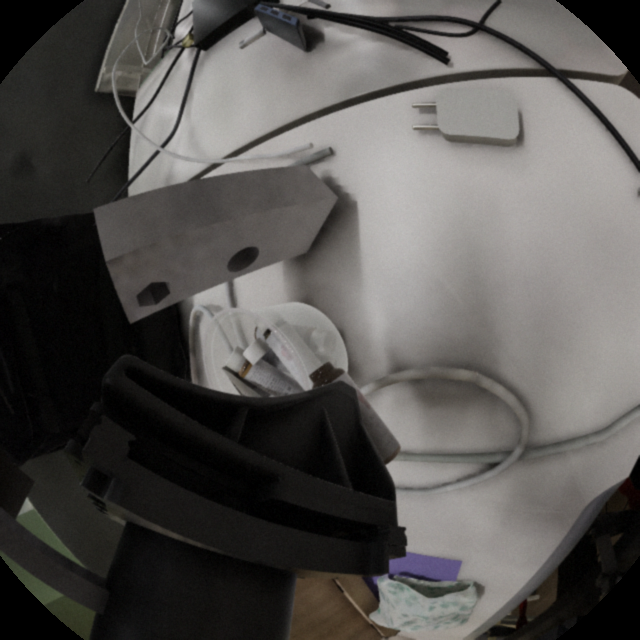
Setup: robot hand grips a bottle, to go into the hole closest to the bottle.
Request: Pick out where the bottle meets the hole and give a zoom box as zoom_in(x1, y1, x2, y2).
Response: zoom_in(120, 140, 480, 500)
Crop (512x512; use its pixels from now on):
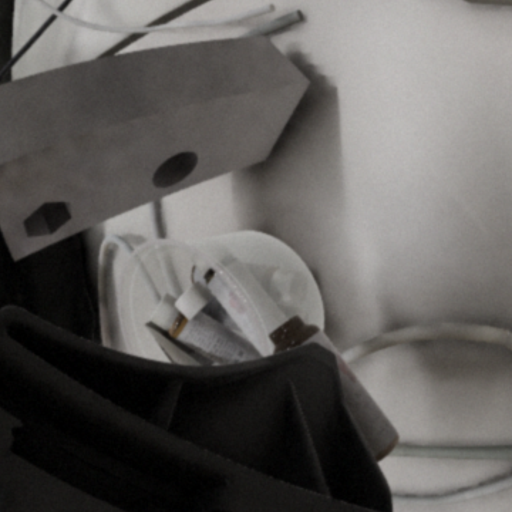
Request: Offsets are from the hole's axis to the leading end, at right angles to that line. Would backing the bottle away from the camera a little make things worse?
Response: Yes
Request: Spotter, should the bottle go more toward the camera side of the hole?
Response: Yes
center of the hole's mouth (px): [175, 170]
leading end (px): [283, 325]
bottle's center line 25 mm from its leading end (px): [318, 372]
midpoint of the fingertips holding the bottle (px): [301, 364]
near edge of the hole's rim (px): [168, 159]
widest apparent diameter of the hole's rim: 52 px
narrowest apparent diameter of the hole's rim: 25 px
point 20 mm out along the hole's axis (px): [196, 201]
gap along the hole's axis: 87.2 mm
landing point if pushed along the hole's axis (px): [177, 172]
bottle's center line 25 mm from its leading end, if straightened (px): [317, 372]
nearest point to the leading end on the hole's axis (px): [283, 325]
